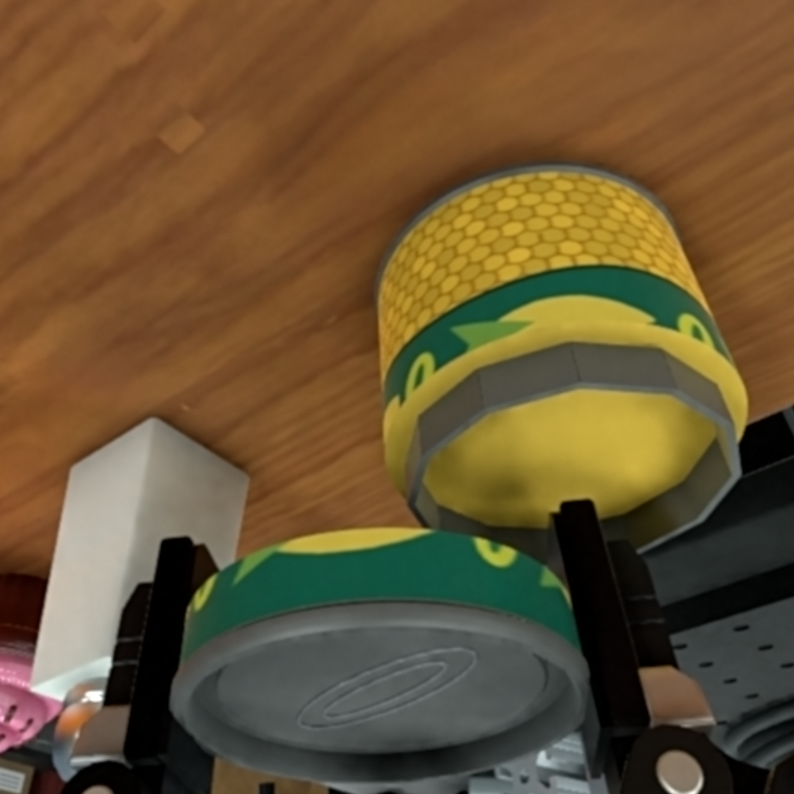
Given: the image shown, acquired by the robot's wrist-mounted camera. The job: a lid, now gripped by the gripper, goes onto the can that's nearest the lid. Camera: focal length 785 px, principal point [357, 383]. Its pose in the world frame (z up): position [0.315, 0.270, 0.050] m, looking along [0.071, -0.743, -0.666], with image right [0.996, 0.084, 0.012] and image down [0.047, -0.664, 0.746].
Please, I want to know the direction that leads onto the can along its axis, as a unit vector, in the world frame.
[0.00, 0.00, -1.00]
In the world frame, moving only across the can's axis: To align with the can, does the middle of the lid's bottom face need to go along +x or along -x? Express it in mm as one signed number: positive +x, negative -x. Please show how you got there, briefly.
Move right ≈ 34.7 mm, along [0.97, 0.26, 0.00]
Move to the far side ≈ -6.1 mm, along [0.26, -0.97, 0.00]
x: 34.7 × 0.97 + -6.1 × 0.26 = 32.1 mm
=> 32.1
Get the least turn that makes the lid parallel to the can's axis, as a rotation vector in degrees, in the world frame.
[1, 0, 0]
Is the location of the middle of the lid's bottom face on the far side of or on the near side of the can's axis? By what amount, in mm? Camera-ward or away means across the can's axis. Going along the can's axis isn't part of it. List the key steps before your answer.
Leading end at [378, 632], can at [570, 490]
Gap along the axis ≈ 19.5 mm
Pushed straight on, it lands at [375, 529]
Its miss has a component of 18.7 px to the far side
Scale that way ≈ 3.05 px/mm
Offset = 18.7 / 3.05 = 6.1 mm
=> 6.1 mm to the far side
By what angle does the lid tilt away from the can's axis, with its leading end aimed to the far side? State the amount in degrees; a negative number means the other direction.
1
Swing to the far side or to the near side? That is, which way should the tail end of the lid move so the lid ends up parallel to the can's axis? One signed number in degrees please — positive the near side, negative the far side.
-1
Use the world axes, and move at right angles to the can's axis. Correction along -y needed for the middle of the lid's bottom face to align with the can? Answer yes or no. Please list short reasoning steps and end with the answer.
Move right ≈ 34.7 mm, along [0.97, 0.26, 0.00]
Move to the far side ≈ -6.1 mm, along [0.26, -0.97, 0.00]
y: 34.7 × 0.26 + -6.1 × -0.97 = 14.9 mm
=> No
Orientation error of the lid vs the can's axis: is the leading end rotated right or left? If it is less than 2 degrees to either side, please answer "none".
none
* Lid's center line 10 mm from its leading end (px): [381, 692]
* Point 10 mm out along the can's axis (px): [582, 542]
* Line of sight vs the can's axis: 58 degrees
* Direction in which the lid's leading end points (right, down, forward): [-0.02, -0.73, 0.68]
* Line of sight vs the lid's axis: 65 degrees
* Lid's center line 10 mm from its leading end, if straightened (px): [380, 693]
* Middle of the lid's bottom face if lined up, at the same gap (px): [595, 596]
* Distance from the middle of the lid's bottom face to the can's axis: 35.3 mm
